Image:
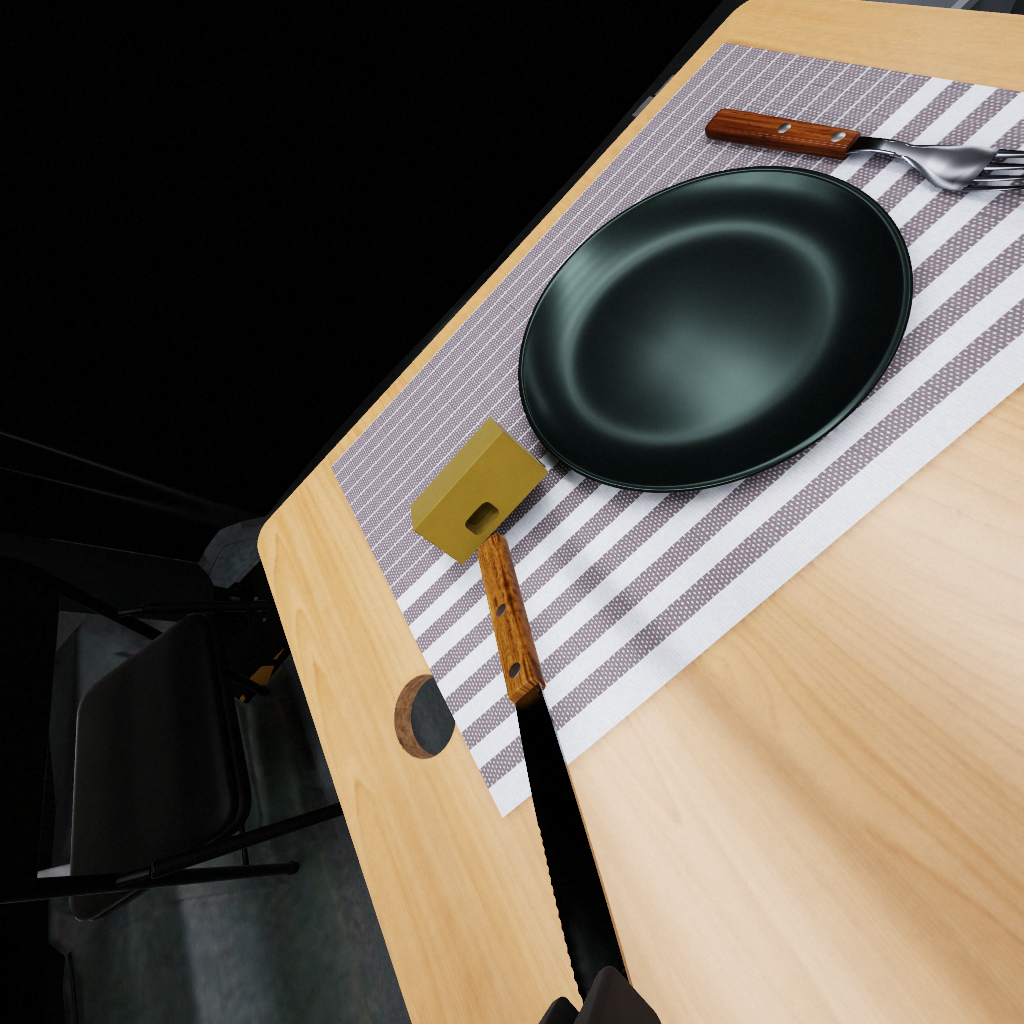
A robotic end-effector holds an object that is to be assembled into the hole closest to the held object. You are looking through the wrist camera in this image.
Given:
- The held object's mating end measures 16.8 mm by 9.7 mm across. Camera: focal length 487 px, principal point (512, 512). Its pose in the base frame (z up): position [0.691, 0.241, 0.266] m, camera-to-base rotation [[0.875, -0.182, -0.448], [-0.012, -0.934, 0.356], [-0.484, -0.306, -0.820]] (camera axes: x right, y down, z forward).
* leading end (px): (491, 543)
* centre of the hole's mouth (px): (482, 518)
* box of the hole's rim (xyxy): [465, 502, 499, 534]
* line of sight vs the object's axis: 34°
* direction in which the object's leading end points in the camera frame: [-0.18, -0.49, 0.86]
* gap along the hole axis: 19 mm
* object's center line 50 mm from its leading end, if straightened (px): (512, 594)
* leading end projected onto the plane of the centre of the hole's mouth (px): (485, 529)
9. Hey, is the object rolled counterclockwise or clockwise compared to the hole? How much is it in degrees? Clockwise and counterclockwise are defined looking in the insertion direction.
counterclockwise, 1°
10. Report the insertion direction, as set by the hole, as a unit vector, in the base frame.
[-0.53, 0.68, -0.51]
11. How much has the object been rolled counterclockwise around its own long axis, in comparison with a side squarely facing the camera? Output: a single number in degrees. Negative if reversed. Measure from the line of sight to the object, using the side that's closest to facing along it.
35
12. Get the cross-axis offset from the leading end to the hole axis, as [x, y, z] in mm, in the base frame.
[1.1, 4.5, 4.9]
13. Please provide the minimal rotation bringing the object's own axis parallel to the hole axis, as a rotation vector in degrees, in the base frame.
[-4, 1, 5]
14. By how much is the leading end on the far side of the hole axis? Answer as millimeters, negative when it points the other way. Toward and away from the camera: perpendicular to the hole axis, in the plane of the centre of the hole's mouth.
7
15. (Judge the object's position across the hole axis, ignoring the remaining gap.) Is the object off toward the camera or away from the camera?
away from the camera
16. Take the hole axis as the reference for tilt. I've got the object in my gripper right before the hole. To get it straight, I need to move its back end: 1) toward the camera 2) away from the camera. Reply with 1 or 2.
1
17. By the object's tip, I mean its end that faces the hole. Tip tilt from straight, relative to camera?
5° toward the camera.
